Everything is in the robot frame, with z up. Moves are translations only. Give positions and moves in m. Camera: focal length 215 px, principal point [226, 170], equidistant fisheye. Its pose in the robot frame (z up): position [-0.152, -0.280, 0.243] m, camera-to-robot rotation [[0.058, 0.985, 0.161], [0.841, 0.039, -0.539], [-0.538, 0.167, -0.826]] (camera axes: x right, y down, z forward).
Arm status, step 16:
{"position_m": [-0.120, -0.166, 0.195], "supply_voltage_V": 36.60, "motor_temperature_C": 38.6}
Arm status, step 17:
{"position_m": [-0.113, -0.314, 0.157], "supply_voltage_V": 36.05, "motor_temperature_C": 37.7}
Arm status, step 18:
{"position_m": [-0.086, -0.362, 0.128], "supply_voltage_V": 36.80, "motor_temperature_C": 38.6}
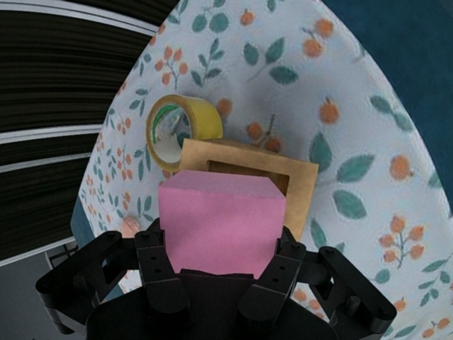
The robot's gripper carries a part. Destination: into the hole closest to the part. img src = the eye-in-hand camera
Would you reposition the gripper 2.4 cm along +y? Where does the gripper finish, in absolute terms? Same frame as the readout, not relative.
[-0.086, -0.338, 0.128]

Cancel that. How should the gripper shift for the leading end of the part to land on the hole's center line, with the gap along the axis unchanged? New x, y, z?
[-0.088, -0.348, 0.119]

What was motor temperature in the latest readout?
38.6 C

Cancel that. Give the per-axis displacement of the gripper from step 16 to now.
[0.034, -0.196, -0.067]
